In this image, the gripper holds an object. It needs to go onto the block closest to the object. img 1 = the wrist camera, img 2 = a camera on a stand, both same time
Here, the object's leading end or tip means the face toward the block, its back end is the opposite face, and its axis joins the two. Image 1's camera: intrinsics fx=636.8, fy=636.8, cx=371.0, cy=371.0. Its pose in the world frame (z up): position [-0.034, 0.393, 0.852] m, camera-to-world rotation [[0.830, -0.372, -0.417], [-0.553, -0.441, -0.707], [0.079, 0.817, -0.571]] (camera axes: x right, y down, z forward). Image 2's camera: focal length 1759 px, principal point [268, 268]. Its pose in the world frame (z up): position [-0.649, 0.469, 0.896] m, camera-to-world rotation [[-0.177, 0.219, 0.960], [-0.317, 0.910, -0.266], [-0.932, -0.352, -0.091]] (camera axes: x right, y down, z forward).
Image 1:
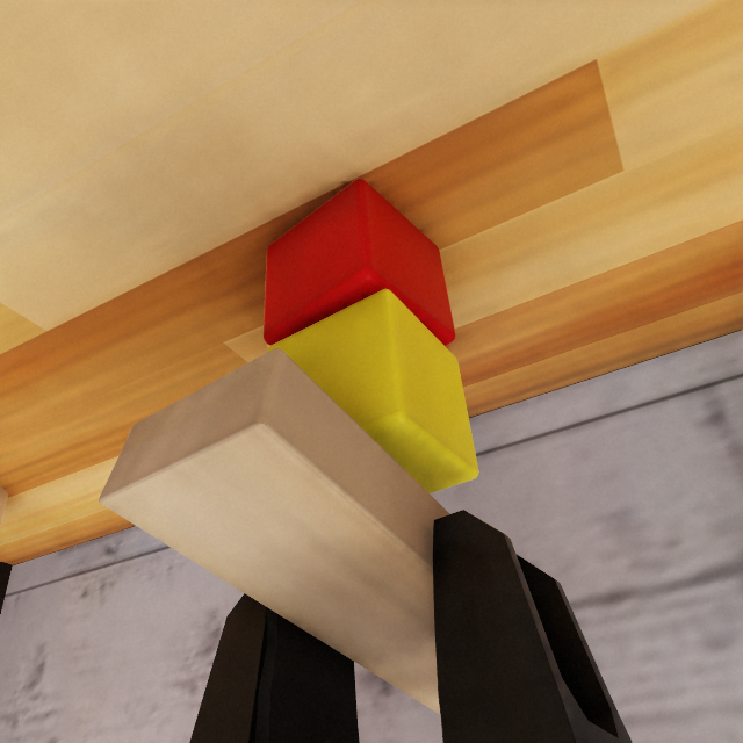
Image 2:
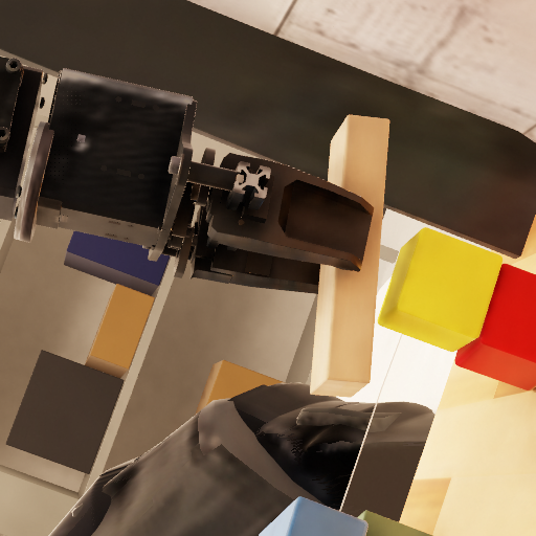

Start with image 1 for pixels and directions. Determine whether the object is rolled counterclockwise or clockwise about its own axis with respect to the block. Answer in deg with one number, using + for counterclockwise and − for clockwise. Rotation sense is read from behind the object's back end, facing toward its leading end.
0.9
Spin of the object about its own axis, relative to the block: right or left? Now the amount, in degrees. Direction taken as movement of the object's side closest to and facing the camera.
left, 0.9 deg
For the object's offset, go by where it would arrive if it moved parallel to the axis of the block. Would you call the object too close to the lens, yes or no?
No
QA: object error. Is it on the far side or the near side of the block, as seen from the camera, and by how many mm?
Far side, 2 mm
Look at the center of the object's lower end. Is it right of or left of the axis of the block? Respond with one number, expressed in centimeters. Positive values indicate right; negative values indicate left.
0.0
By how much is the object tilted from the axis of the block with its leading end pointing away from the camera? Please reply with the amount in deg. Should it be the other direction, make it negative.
12.1
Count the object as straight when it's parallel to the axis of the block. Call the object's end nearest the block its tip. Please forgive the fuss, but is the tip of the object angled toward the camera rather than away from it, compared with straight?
No
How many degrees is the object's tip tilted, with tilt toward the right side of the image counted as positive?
6.2°
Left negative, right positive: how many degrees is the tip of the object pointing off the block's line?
6.2°
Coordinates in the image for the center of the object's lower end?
[381, 537]
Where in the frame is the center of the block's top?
[376, 476]
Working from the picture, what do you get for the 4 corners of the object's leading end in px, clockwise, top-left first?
[130, 423], [279, 343], [561, 619], [439, 649]
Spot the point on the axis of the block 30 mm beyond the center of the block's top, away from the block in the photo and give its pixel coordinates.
[392, 649]
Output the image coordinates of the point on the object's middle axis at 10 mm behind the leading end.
[379, 590]
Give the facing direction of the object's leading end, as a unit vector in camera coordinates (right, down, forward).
[0.04, -0.69, 0.73]
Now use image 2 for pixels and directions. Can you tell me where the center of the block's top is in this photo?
[398, 275]
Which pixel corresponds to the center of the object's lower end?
[371, 259]
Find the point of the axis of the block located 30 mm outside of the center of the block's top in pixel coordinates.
[315, 244]
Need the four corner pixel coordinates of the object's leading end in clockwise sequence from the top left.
[390, 118], [370, 383], [351, 398], [371, 145]
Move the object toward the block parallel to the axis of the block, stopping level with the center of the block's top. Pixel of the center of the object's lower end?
[401, 270]
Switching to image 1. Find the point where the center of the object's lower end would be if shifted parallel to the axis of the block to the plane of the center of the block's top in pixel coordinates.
[376, 481]
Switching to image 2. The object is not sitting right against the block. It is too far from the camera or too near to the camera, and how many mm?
Too near to the camera, by 1 mm.
